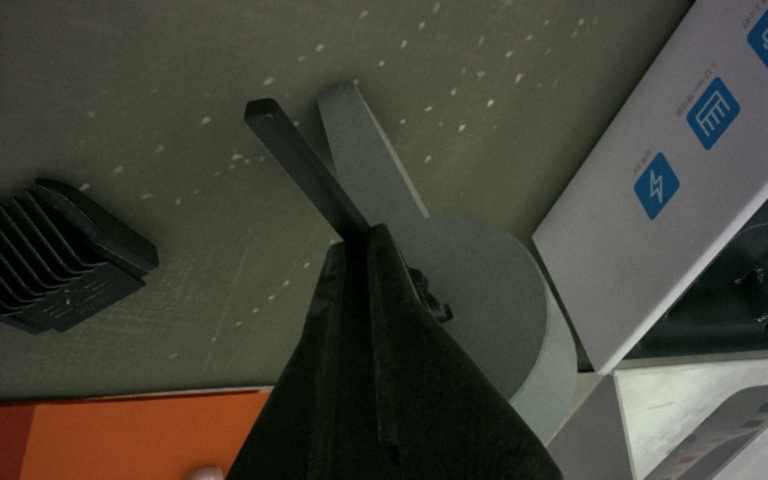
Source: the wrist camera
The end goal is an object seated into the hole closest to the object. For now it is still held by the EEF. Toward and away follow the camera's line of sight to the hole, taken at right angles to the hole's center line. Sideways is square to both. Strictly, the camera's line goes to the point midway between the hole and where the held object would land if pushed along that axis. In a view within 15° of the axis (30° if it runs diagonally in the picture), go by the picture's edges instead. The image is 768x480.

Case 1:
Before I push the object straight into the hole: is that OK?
Not yet. Twist the object 24.1° anticlockwise, as seen from its back end. Then push it straight in.
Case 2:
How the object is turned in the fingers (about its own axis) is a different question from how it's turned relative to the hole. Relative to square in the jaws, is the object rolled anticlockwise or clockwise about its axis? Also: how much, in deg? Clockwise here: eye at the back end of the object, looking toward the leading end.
clockwise, 16.8°
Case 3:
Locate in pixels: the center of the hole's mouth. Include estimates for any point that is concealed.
(425, 322)
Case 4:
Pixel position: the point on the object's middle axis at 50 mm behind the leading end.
(334, 204)
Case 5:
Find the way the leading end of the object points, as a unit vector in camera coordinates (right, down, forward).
[0.36, 0.48, 0.80]
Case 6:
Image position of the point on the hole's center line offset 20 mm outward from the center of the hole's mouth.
(395, 283)
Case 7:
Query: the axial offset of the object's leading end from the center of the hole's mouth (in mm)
3 mm
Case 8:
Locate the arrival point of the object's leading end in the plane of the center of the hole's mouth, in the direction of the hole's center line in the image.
(426, 321)
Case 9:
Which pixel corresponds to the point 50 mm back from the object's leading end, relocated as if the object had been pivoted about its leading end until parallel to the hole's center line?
(334, 203)
